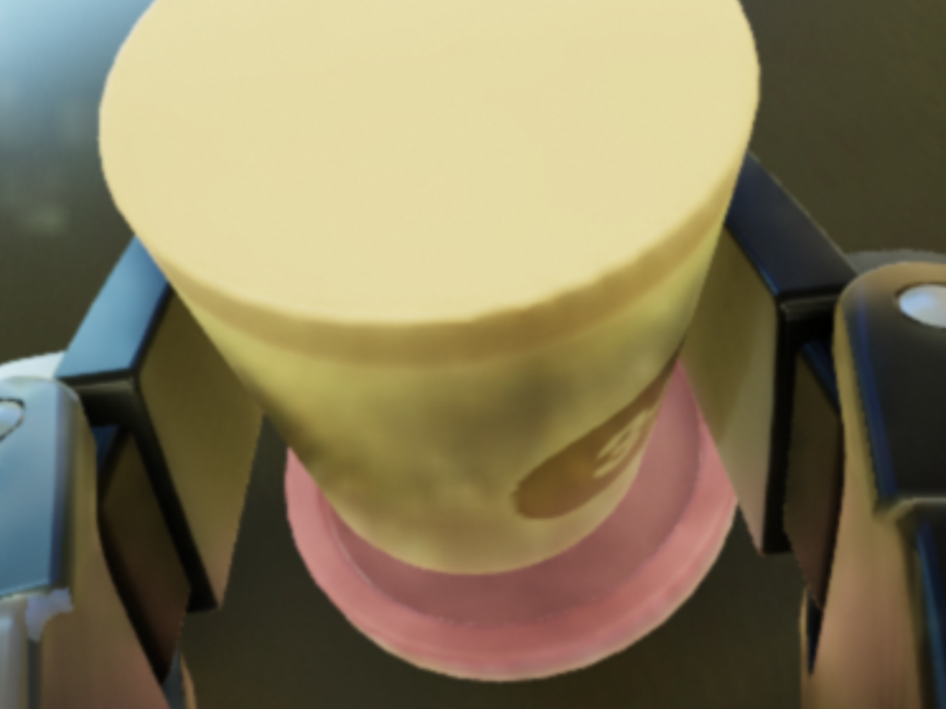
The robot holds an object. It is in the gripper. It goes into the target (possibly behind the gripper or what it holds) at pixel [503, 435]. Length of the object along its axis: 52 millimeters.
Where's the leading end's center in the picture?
(476, 415)

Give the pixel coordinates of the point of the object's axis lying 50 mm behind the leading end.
(422, 66)

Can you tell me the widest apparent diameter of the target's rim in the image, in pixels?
395 px

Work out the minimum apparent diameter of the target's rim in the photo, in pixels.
332 px

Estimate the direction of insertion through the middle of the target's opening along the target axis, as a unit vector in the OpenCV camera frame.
[0.30, 0.56, 0.77]

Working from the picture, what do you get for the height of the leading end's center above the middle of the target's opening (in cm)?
0.6 cm

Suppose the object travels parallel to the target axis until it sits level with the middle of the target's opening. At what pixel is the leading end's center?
(487, 441)

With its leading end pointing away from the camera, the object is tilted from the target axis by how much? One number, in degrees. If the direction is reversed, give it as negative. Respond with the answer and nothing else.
6.1

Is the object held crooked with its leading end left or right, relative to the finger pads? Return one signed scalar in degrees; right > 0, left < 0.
-0.1

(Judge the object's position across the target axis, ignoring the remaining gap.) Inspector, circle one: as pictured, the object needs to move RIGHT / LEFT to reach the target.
Right

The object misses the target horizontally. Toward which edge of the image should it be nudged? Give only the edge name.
right

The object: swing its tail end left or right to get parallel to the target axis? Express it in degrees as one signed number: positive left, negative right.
6.8

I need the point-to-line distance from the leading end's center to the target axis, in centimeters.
0.2 cm
